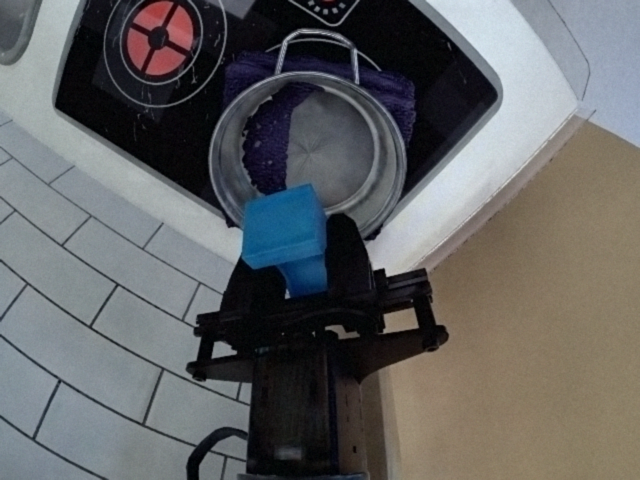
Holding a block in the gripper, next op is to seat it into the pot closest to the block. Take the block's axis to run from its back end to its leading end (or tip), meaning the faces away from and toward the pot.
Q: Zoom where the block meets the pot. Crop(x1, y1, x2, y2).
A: crop(120, 0, 510, 390)
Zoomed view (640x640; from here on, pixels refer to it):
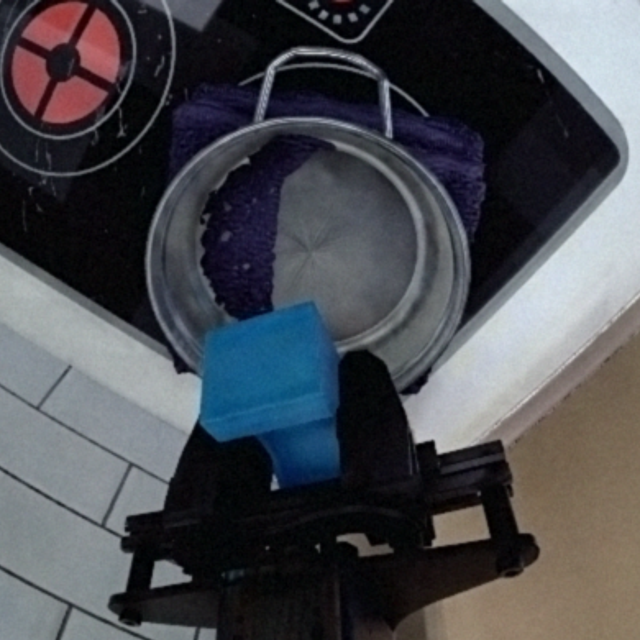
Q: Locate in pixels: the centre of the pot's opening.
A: (304, 285)
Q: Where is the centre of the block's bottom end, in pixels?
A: (299, 382)
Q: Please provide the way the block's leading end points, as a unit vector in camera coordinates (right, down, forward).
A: [-0.09, -0.82, 0.56]
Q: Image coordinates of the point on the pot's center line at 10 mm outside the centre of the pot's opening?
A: (301, 299)
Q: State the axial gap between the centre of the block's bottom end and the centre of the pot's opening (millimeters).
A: 15.2
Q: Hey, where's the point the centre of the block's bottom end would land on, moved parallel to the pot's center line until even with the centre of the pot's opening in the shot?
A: (303, 355)
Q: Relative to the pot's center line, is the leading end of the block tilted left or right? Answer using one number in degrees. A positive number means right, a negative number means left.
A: -10
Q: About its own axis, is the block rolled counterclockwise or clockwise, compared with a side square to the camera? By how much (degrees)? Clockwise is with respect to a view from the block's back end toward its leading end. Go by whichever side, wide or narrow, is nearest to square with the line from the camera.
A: 17° counterclockwise
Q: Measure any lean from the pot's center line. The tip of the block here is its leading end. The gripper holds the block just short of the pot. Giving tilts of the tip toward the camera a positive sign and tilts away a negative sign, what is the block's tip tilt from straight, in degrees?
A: +19°
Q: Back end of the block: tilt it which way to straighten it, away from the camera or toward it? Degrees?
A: Toward the camera, 19°
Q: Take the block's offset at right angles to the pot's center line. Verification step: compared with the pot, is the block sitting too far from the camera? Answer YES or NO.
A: YES
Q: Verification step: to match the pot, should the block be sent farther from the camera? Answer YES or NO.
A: NO
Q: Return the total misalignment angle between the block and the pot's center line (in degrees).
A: 21
